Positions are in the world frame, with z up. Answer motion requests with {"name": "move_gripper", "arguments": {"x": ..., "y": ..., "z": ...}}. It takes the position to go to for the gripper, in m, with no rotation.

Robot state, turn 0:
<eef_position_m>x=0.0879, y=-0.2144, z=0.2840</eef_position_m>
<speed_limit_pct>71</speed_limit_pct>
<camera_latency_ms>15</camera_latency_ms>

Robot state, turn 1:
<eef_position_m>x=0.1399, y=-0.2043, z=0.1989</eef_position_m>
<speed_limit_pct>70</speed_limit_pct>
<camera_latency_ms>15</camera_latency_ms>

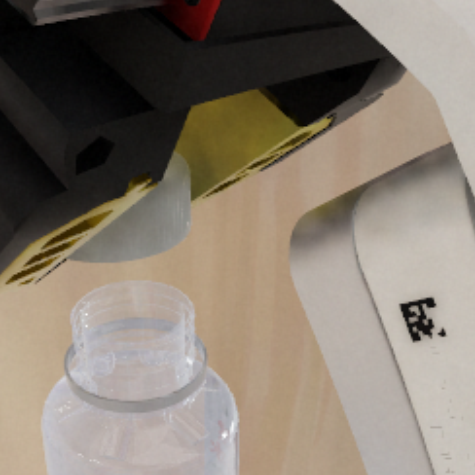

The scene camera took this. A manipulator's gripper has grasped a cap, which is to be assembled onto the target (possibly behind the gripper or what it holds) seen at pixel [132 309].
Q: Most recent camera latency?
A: 15 ms
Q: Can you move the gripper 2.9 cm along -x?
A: {"name": "move_gripper", "arguments": {"x": 0.1109, "y": -0.2043, "z": 0.1989}}
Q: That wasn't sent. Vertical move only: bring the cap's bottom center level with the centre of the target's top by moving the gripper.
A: {"name": "move_gripper", "arguments": {"x": 0.1399, "y": -0.2043, "z": 0.1797}}
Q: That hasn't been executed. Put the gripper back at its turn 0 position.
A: {"name": "move_gripper", "arguments": {"x": 0.0879, "y": -0.2144, "z": 0.2840}}
